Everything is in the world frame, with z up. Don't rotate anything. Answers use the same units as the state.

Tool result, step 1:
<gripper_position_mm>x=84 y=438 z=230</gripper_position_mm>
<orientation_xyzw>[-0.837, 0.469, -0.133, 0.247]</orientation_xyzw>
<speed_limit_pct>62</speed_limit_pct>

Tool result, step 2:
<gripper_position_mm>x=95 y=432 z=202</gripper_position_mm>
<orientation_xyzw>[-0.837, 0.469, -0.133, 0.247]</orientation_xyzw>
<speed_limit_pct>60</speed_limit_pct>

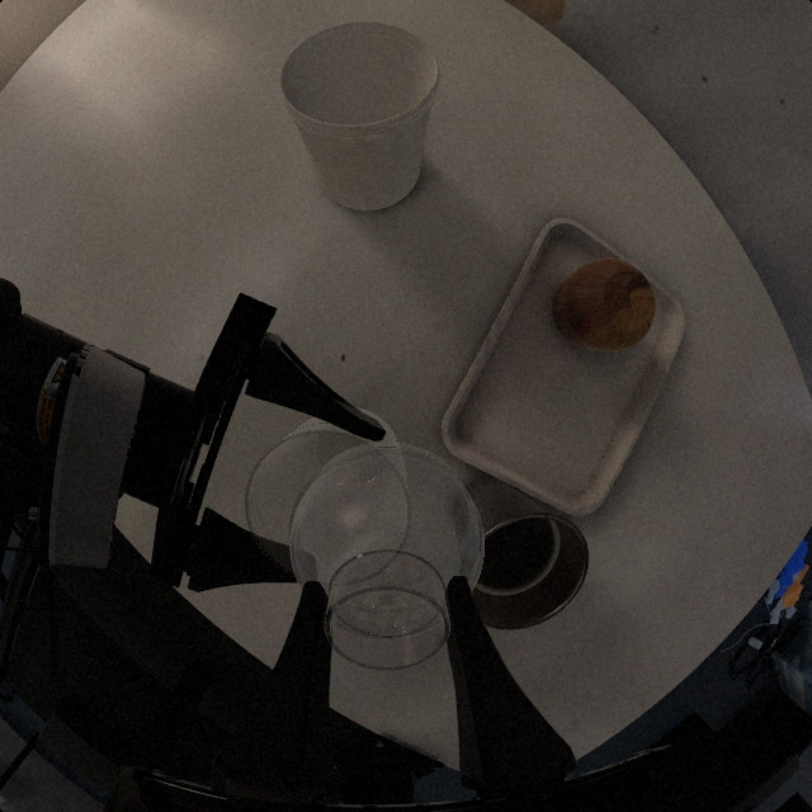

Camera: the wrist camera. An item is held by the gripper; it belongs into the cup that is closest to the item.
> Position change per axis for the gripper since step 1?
x=11 y=-6 z=-28
